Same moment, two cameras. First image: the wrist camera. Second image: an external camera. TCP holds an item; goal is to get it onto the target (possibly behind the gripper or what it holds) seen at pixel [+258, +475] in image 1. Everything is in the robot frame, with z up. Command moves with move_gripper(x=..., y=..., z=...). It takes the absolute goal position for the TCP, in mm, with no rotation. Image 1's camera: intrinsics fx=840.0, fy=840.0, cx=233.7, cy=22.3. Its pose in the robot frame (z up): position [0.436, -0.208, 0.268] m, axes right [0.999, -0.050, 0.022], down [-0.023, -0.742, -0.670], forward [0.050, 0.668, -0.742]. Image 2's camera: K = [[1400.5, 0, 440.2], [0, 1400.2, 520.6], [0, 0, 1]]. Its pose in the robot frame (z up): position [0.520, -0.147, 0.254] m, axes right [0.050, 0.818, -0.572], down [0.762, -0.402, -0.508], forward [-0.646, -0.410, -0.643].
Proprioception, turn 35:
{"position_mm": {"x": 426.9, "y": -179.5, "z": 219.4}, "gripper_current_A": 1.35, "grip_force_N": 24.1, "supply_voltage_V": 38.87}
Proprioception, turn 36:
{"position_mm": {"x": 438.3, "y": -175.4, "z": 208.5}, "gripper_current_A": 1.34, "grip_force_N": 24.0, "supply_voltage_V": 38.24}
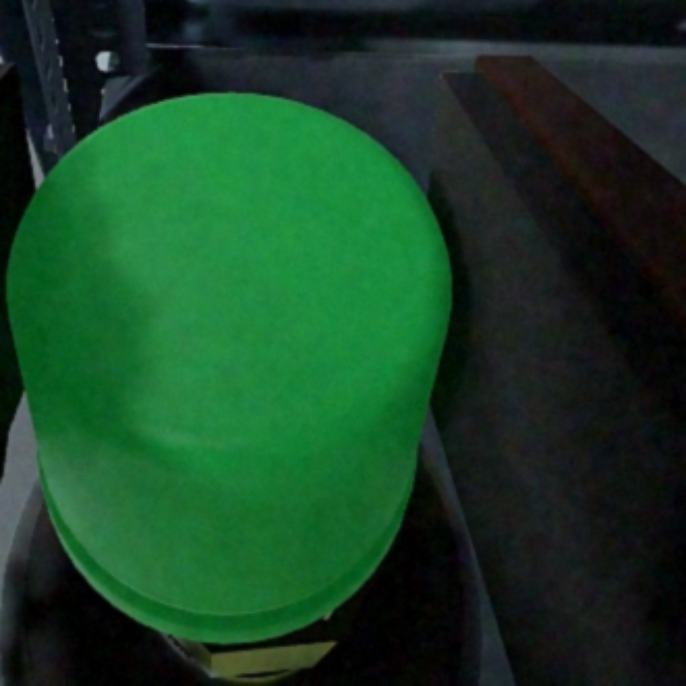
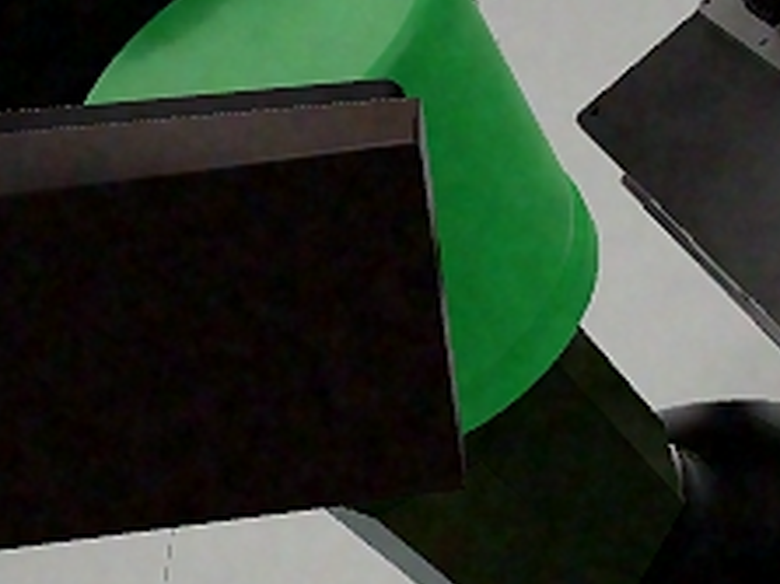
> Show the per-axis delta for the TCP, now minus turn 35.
{"x": 11.4, "y": 4.1, "z": -10.9}

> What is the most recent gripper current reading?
1.34 A

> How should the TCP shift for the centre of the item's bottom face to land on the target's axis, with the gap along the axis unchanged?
move_gripper(x=440.9, y=-178.2, z=208.5)
